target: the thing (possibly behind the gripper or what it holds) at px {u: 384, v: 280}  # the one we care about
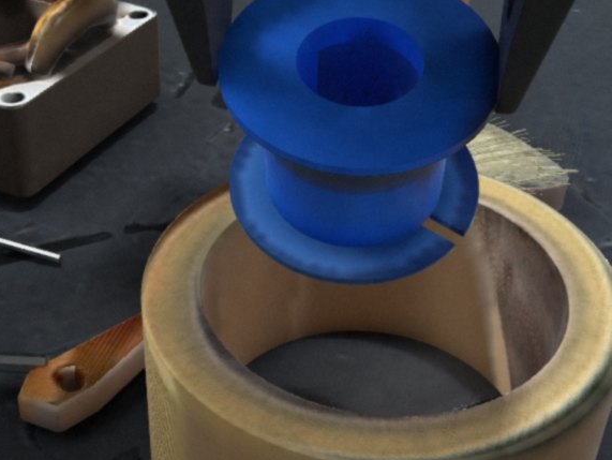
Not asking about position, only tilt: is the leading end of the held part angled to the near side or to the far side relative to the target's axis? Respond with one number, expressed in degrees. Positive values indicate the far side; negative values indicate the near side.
17
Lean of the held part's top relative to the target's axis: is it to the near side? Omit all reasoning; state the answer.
yes
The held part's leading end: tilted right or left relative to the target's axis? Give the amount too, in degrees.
0°
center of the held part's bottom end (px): (353,183)
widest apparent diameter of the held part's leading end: 248 px
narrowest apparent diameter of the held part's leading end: 191 px
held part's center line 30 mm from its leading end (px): (359,76)
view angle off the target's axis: 51°
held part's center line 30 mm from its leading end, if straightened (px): (364,49)
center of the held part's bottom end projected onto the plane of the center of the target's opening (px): (345,278)
